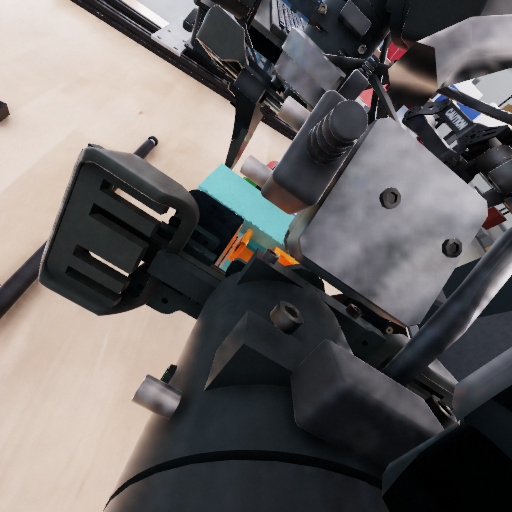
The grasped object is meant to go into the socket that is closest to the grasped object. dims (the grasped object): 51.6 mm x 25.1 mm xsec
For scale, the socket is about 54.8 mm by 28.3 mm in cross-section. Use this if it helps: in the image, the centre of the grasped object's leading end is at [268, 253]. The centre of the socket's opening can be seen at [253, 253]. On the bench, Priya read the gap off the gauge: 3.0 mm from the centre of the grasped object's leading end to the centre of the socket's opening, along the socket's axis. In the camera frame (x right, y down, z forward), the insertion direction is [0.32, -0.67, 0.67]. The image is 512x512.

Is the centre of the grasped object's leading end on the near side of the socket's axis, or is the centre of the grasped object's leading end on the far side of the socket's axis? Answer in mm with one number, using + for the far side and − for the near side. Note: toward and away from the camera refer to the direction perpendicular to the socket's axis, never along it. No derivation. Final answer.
-11
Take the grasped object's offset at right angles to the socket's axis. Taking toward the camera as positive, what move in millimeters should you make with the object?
-11 mm
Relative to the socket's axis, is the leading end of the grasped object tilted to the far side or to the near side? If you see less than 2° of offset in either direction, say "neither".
neither
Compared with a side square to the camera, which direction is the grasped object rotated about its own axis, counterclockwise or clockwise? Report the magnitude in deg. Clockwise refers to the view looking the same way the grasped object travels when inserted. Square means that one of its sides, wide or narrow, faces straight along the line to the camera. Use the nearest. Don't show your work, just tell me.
clockwise, 16°
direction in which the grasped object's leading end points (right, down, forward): [0.32, -0.67, 0.67]
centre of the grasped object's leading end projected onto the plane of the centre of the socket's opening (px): [269, 251]
